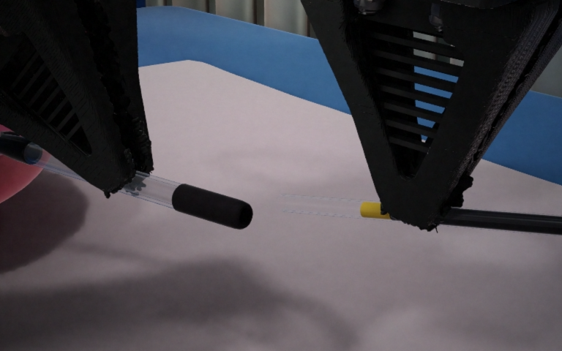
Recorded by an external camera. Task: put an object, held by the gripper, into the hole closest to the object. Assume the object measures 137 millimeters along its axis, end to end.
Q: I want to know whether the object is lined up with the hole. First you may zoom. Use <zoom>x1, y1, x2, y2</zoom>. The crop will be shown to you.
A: <zoom>180, 80, 370, 270</zoom>
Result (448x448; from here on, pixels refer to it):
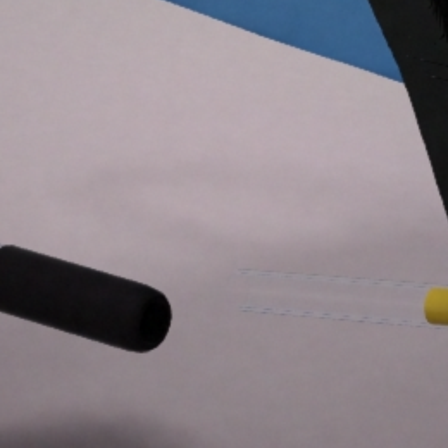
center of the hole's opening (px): x=152, y=322
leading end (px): x=237, y=289
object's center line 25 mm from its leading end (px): x=394, y=302
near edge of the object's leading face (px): x=225, y=285
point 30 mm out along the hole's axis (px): x=331, y=384
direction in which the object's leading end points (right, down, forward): [-0.80, -0.05, 0.59]
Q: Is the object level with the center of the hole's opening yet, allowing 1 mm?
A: no
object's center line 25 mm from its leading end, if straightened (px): x=392, y=340
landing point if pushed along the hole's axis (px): x=169, y=267
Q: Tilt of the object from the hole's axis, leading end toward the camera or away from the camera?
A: away
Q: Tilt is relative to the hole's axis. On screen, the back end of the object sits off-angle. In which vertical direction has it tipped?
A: Up
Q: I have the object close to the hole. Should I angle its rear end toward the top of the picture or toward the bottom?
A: Bottom
